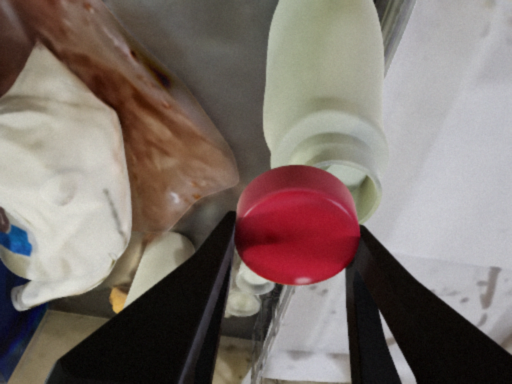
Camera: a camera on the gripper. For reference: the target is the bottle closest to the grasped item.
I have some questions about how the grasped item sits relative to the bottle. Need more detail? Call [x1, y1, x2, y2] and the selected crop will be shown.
[150, 10, 460, 320]
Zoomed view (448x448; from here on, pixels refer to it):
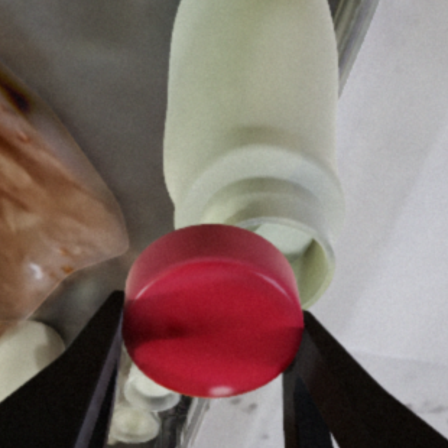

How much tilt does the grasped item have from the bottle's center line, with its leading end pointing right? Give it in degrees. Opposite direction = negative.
-1

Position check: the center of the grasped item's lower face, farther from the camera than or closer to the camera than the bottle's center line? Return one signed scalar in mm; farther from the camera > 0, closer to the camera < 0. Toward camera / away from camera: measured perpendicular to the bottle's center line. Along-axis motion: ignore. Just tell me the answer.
-4

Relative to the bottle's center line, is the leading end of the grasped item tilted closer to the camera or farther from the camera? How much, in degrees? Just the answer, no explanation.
Farther, 5°

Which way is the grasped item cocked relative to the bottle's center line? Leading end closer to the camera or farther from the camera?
Farther

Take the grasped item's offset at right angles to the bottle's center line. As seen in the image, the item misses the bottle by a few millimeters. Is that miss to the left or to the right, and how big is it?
To the left, 13 mm

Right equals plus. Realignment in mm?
13 mm

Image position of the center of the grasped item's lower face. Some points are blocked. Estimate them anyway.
[210, 296]

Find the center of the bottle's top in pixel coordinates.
[265, 273]

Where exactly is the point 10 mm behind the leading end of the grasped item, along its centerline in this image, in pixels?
[211, 325]

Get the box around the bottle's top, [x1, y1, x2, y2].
[197, 216, 335, 322]

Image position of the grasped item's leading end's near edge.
[201, 223]

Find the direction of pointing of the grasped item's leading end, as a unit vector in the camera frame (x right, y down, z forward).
[0.06, -0.55, 0.83]

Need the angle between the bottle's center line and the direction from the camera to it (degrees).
40°

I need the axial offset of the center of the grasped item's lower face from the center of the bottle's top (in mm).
12 mm

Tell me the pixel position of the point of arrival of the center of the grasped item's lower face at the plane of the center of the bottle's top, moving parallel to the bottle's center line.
[209, 264]

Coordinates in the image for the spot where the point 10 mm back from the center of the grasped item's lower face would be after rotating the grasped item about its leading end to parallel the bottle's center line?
[210, 328]

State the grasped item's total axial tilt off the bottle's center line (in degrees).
5°
